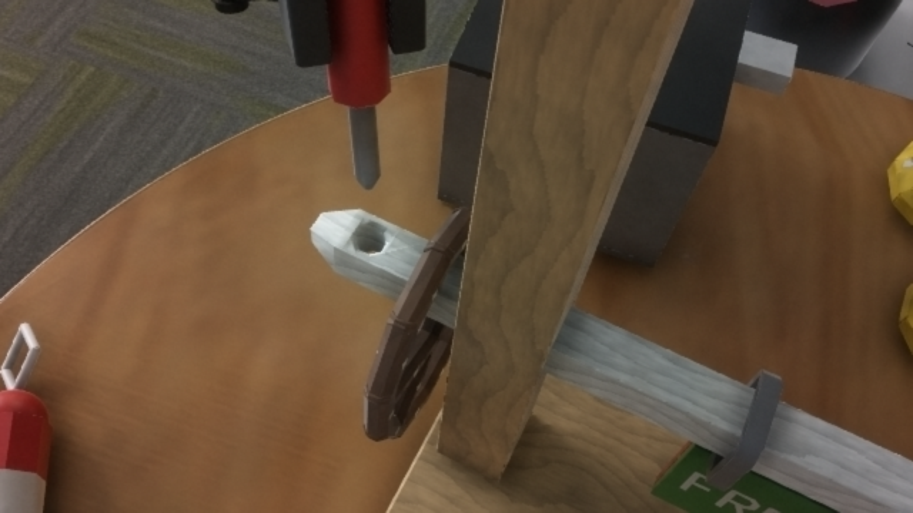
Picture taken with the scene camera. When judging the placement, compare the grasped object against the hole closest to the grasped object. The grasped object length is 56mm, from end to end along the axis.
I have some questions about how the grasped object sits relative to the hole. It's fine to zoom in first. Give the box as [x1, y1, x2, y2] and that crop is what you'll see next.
[240, 50, 500, 310]
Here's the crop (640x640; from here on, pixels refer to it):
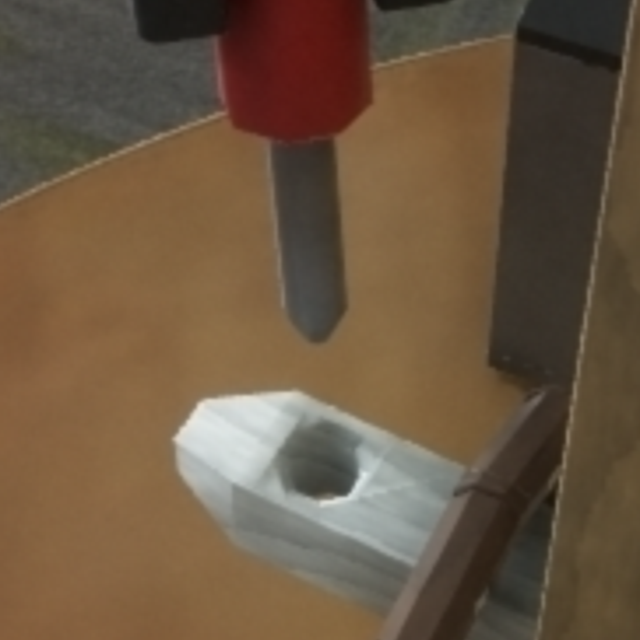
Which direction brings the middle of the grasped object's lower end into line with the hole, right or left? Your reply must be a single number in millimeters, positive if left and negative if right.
-0.3
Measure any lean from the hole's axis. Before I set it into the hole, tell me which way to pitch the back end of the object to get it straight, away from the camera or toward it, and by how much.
Toward the camera by 16°
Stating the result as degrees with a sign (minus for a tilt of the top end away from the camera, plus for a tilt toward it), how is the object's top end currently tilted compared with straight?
-16°
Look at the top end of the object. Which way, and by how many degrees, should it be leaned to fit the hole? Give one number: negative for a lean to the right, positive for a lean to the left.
-3°
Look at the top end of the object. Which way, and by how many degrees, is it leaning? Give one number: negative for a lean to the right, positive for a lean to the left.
+3°
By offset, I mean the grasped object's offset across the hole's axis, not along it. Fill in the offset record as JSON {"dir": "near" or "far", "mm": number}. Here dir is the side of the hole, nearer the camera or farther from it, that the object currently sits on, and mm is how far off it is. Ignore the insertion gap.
{"dir": "far", "mm": 11.4}
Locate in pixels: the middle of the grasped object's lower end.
(318, 337)
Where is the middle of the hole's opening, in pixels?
(324, 464)
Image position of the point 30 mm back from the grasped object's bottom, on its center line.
(294, 77)
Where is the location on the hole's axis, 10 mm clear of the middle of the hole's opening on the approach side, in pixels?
(323, 408)
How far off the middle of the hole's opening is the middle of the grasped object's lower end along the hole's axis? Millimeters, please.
5.7 mm
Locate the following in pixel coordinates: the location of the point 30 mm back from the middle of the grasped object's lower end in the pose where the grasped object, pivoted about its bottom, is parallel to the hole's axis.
(311, 139)
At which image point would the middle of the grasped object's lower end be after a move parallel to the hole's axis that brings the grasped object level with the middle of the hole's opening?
(319, 370)
